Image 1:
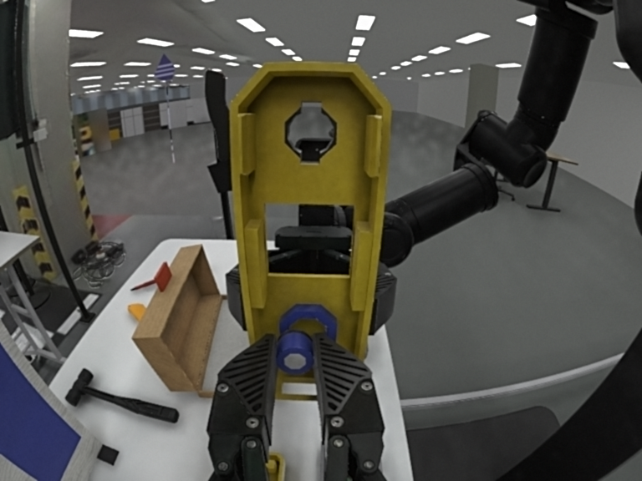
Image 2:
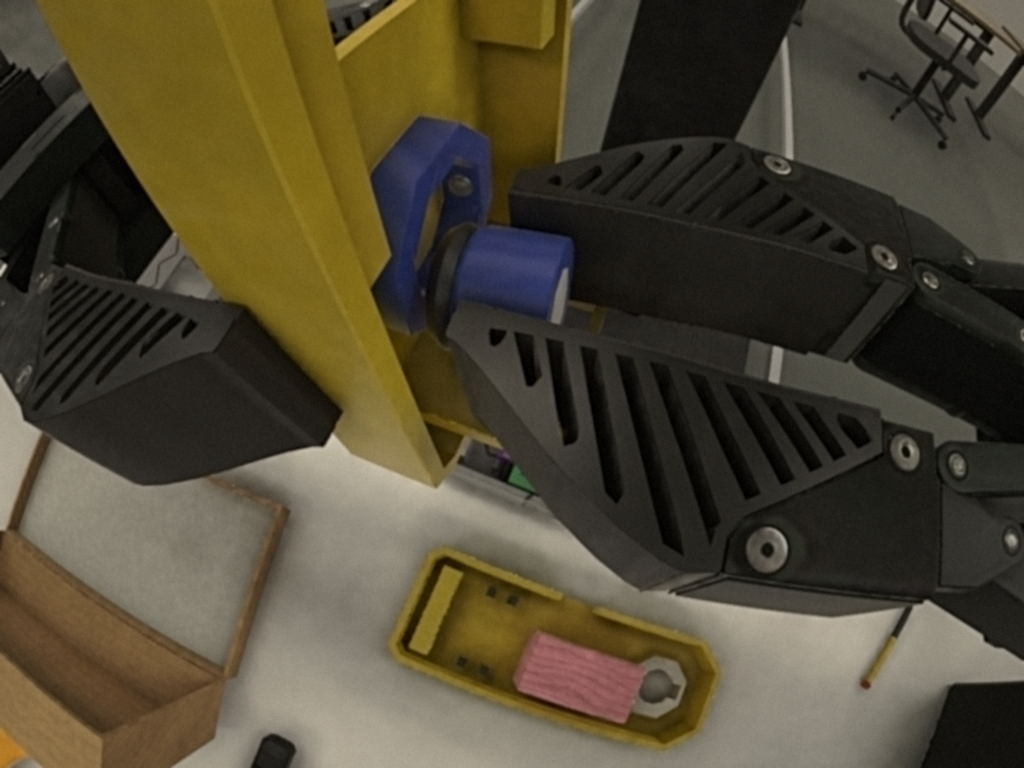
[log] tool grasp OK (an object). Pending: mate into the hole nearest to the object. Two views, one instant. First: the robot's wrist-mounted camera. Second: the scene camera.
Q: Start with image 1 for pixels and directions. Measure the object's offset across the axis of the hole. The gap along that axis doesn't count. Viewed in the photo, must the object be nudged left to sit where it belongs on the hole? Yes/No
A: No

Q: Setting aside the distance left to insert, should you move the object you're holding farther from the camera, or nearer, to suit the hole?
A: Nearer

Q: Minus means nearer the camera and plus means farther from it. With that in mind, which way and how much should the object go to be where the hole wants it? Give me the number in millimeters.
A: -4 mm

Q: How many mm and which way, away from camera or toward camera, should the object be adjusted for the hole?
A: 4 mm toward the camera.

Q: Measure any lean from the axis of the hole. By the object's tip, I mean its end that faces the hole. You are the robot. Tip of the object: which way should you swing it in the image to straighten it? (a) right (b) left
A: a

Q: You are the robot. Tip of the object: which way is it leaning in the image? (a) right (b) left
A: b

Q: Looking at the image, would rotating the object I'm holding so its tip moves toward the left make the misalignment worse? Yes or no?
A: Yes

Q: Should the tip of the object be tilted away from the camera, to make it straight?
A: No
